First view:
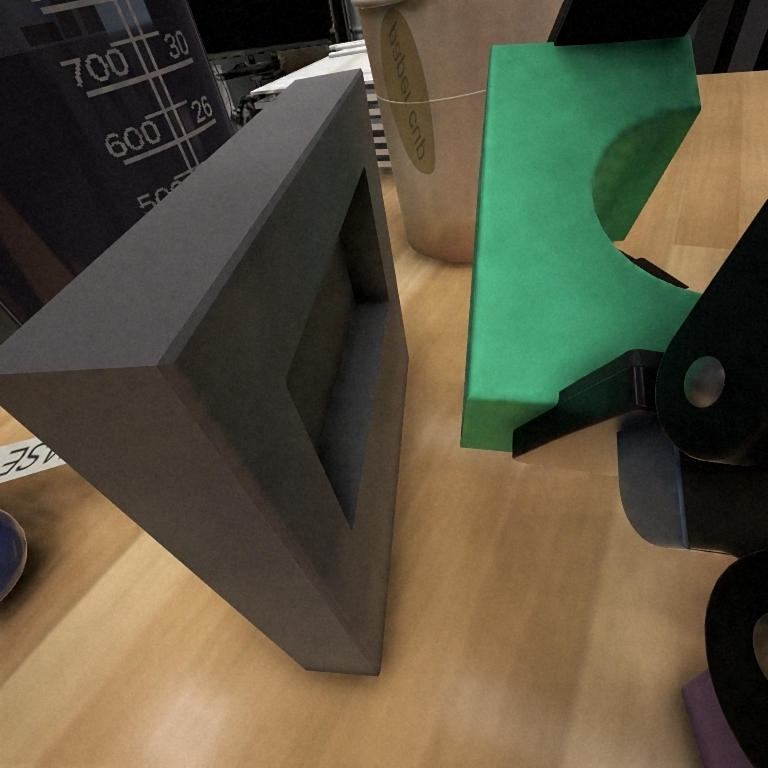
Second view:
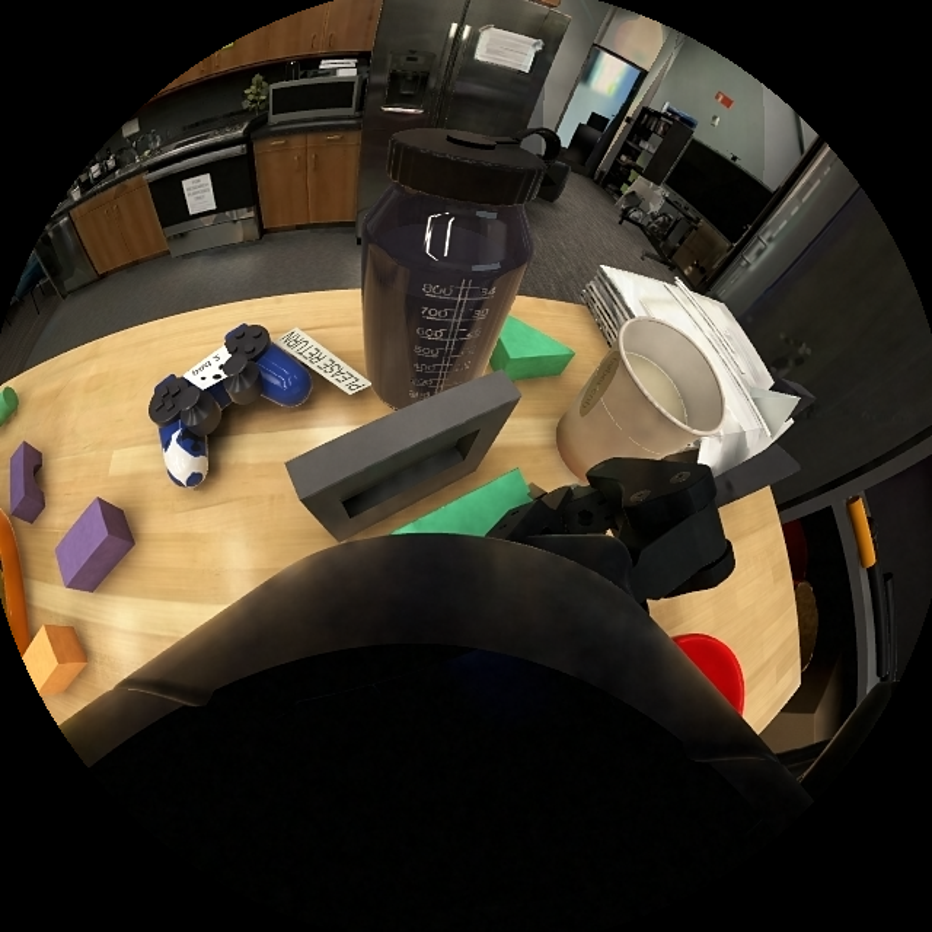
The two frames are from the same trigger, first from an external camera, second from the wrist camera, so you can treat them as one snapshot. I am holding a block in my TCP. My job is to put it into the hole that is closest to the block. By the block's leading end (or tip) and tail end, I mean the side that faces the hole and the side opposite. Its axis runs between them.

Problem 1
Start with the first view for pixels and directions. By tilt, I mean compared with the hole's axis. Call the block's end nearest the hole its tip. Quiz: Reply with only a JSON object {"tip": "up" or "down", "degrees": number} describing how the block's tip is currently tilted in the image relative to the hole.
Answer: {"tip": "up", "degrees": 7}
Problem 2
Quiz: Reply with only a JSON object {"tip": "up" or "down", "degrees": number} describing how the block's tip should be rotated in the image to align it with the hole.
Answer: {"tip": "down", "degrees": 7}
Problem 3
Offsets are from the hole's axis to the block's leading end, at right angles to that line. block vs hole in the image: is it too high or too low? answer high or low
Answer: high
